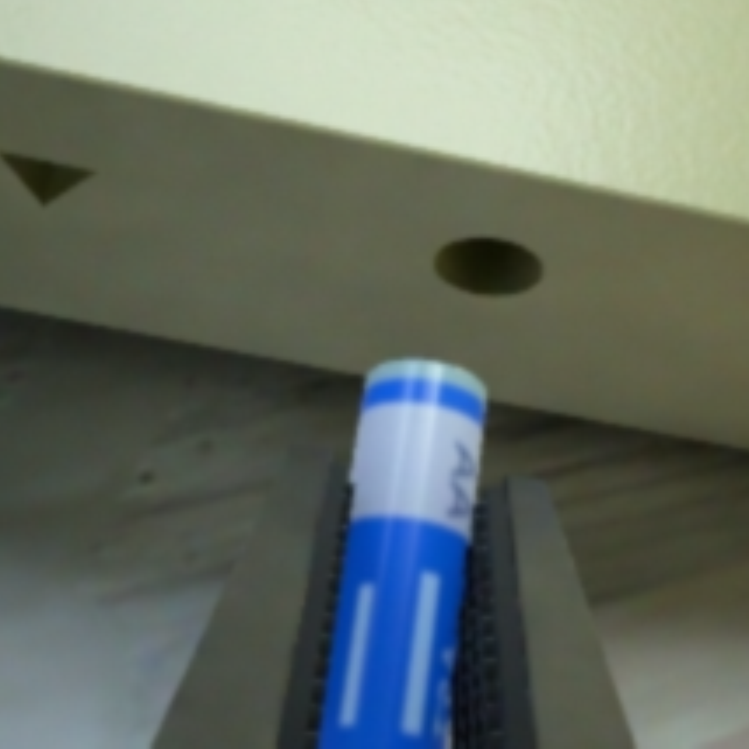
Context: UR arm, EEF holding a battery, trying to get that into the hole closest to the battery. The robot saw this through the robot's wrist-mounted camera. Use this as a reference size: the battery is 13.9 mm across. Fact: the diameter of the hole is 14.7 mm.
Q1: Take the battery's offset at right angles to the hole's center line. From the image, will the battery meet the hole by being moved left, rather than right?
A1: No
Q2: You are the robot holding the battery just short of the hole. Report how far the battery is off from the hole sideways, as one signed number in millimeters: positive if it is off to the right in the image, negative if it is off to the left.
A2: -6.1 mm
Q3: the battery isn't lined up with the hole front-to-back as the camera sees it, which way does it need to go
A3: back, away from the camera
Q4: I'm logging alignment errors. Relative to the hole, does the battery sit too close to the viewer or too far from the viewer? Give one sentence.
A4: It sits too close to the viewer.
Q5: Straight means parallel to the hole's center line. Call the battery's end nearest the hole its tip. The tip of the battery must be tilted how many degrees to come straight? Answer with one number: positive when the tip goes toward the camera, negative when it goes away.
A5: -4°
